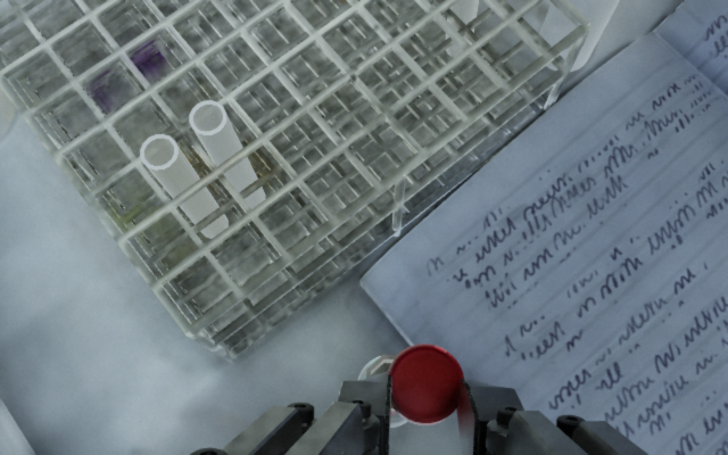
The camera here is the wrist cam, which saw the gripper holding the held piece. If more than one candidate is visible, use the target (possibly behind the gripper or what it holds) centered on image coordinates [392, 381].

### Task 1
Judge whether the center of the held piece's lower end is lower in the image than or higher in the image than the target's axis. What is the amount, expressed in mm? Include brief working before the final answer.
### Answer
Lower end at (424, 387), target at (392, 381)
Gap along the axis ≈ 5.1 mm
Pushed straight on, it lands at (423, 388)
Its miss has a component of 7.4 px down in the image
Scale that way ≈ 3.24 px/mm
Offset = 7.4 / 3.24 = 2.3 mm
Final answer: lower, 2.3 mm
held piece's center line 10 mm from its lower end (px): (425, 383)
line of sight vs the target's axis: 6 degrees
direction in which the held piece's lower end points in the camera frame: [0.05, 0.30, 0.95]
